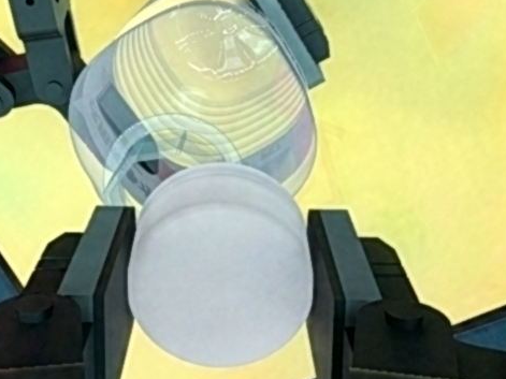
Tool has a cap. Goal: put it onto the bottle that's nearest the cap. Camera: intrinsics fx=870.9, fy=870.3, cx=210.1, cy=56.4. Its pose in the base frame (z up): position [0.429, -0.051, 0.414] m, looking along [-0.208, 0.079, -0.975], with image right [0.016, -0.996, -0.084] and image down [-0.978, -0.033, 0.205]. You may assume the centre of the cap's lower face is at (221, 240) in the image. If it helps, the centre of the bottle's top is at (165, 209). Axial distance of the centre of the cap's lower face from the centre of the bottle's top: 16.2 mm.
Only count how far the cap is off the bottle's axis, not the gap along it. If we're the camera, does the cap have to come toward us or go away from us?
away from us
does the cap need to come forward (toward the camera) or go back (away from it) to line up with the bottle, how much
back, 3.9 mm
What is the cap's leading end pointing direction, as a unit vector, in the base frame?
[0.10, 0.06, -0.99]
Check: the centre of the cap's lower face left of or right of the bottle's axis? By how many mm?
12.0 mm right
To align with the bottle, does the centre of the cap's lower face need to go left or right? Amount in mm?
12.0 mm left
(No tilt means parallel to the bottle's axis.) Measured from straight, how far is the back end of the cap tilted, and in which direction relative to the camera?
5°, away from the camera
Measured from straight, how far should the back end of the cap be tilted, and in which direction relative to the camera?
5°, toward the camera
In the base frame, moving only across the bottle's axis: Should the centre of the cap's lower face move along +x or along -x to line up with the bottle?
-x
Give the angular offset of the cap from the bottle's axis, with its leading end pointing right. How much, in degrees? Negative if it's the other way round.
-5
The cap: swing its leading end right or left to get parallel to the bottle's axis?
Right
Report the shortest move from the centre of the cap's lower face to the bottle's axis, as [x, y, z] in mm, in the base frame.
[-1.0, 12.6, 0.0]
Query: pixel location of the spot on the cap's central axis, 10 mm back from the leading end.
(220, 269)
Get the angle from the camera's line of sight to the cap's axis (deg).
30
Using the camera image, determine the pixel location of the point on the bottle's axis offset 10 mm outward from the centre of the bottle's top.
(158, 228)
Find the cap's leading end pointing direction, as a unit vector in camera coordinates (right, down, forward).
[0.02, -0.31, 0.95]
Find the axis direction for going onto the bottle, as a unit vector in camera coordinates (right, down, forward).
[0.08, -0.21, 0.98]
